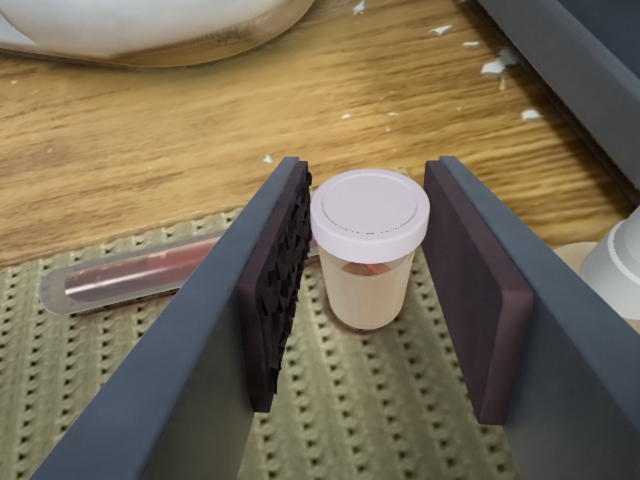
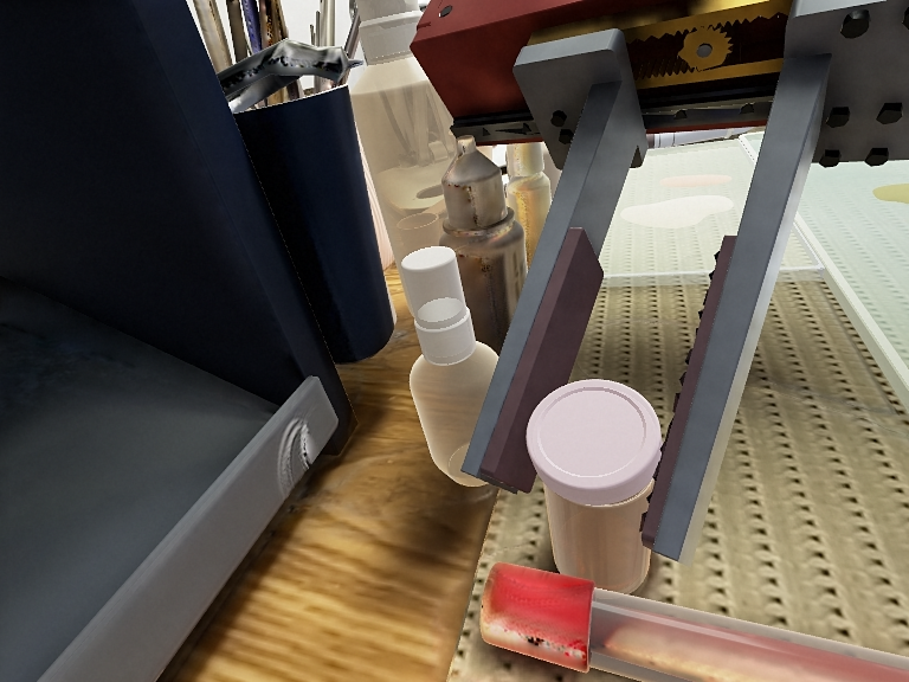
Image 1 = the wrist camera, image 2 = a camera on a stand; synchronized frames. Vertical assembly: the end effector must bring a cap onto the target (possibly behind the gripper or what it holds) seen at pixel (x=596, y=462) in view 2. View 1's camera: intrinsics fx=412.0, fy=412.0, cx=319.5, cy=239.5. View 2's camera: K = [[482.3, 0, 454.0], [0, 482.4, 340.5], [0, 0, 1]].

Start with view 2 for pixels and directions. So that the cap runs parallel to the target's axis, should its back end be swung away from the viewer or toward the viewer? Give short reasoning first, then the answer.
If it were straight, the cap would be seen about 43° from end-on
It's seen about 31° from end-on
Its back end leans 43 - 31 = 12° toward the viewer, so its bottom points away from the viewer
Final answer: away
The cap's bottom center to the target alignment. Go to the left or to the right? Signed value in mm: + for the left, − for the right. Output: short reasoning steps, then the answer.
Bottom at (594, 445), target at (596, 462)
Gap along the axis ≈ 4.4 mm
Pushed straight on, it lands at (595, 462)
Its miss has a component of 1.9 px to the left
Scale that way ≈ 5.43 px/mm
Offset = 1.9 / 5.43 = 0.3 mm
Final answer: -0.3
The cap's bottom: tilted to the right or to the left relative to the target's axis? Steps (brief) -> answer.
Bottom at (594, 445)
10 mm back along its center line: (586, 415)
If it were straight, that would be at (592, 405)
The difference has a component of 6.2 px to the left
At about 5.95 px/mm, that's 6.2 / 5.95 = 1.0 mm
Its back end leans asin(1.0 / 10) = 6° that way, so its bottom points to the right
Final answer: right
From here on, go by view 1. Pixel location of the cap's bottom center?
(368, 222)
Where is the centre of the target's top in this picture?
(366, 234)
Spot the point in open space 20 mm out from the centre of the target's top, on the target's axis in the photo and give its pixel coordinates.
(368, 172)
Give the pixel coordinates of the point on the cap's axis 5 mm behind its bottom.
(368, 203)
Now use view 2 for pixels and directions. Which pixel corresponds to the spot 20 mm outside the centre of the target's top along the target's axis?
(593, 381)
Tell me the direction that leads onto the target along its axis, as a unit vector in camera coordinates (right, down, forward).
[0.19, 0.82, 0.54]
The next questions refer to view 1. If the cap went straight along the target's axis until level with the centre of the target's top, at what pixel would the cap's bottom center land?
(368, 234)
